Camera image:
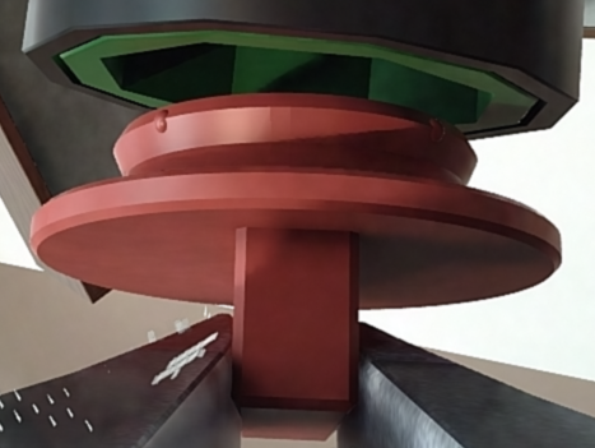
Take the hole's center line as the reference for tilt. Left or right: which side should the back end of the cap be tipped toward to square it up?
Left
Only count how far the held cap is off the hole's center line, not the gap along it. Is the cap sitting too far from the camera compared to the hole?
Yes
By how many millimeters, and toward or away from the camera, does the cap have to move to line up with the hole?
2 mm toward the camera.
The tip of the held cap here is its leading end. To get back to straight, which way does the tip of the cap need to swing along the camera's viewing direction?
Toward the camera
